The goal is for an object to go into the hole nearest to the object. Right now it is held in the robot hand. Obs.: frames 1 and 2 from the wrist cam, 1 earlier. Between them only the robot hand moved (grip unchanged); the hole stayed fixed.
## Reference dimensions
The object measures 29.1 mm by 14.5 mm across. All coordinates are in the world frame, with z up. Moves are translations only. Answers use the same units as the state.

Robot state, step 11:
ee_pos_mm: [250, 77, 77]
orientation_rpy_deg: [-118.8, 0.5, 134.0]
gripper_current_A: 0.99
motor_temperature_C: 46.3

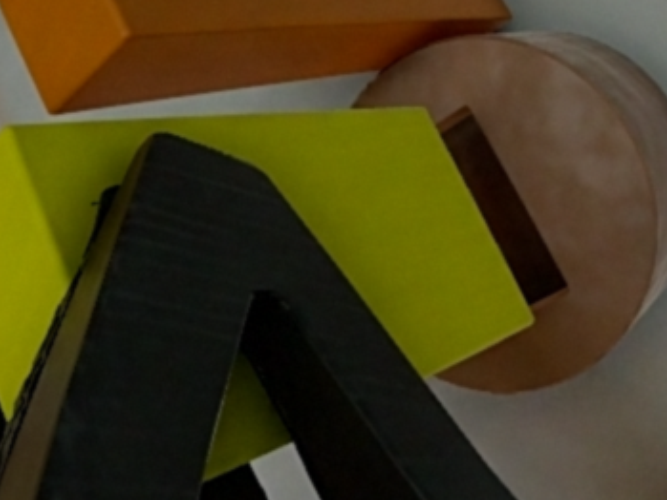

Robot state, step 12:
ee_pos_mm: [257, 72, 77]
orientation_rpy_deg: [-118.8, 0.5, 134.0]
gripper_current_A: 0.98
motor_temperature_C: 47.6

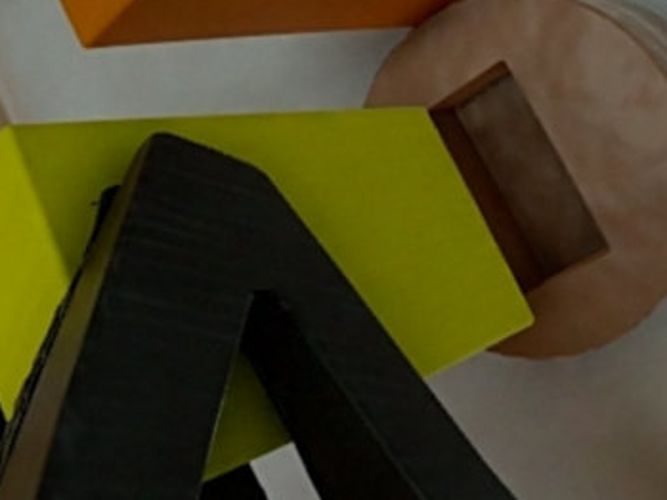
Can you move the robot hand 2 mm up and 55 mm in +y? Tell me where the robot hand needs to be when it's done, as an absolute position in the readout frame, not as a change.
[257, 127, 79]
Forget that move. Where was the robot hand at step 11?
[250, 77, 77]
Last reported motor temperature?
47.6 C
